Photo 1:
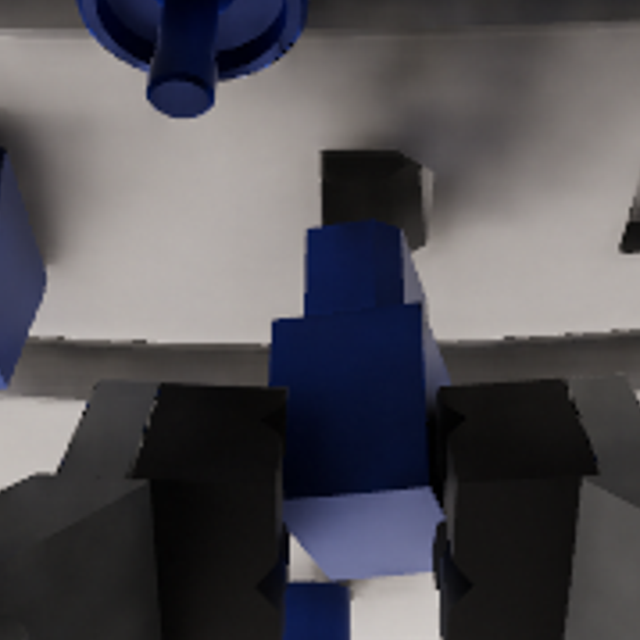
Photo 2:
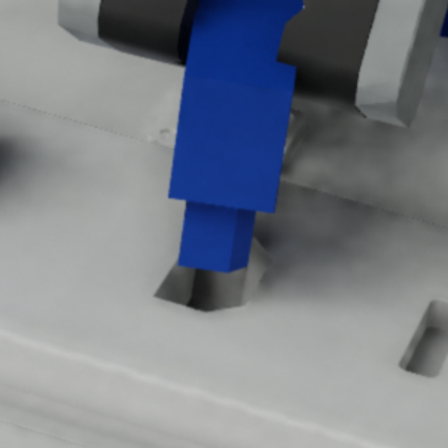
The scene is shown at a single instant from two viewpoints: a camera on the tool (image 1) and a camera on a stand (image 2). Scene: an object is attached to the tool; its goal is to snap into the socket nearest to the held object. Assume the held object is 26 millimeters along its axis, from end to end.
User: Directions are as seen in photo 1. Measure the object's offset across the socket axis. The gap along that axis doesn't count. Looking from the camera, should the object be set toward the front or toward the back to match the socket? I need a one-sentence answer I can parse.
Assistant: It should be set toward the front.

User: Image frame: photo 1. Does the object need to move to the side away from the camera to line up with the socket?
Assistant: No

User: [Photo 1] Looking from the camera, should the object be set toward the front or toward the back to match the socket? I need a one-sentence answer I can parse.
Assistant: It should be set toward the front.
